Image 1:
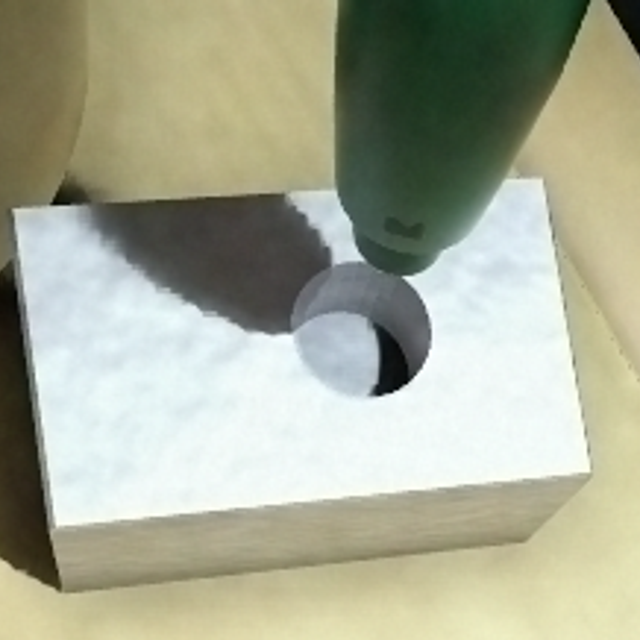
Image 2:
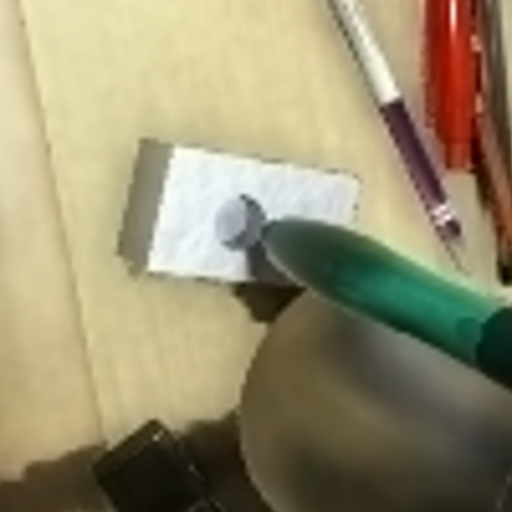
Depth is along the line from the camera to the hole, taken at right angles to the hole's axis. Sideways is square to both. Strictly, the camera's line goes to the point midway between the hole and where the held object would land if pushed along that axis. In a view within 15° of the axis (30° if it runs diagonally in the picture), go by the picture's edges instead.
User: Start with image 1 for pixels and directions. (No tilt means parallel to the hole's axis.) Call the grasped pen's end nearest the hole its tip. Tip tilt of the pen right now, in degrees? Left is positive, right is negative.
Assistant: -3°
